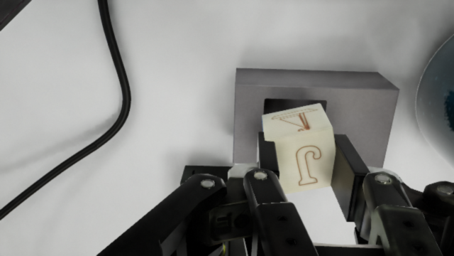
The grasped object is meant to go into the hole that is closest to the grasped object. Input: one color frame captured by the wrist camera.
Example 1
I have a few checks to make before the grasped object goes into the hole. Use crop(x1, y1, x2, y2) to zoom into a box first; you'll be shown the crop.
crop(240, 70, 350, 180)
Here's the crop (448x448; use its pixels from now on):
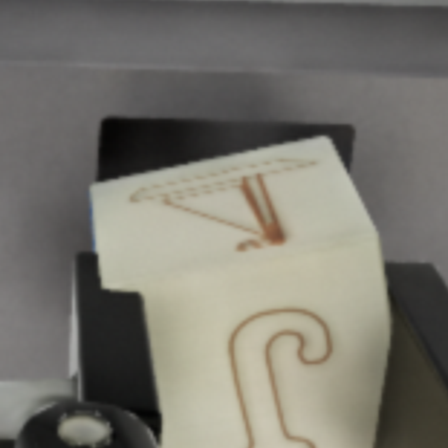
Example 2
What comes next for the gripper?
Turn the grasped object 15° clockwise, as seen from its tail end. Then slide it straight in.
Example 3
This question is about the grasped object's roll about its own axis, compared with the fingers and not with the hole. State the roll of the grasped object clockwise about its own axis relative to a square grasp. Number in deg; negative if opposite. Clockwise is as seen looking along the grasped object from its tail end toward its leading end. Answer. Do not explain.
-15
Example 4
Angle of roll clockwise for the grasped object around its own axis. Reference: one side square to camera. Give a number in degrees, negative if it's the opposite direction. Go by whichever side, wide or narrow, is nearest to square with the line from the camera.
4
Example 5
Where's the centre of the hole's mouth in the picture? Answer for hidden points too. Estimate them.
(216, 235)
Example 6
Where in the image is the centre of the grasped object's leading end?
(226, 263)
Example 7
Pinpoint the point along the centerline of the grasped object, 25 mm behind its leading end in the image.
(253, 361)
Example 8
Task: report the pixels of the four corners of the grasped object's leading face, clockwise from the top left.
(86, 182), (328, 132), (360, 341), (132, 384)
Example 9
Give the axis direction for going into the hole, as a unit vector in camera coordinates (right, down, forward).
[0.04, -0.40, 0.91]
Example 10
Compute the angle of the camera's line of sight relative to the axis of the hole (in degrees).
25°
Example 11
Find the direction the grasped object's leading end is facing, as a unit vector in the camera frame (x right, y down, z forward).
[0.05, -0.42, 0.91]
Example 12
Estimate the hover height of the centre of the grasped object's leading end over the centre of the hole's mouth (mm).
8.2 mm
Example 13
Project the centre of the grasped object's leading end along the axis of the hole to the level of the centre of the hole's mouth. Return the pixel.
(218, 237)
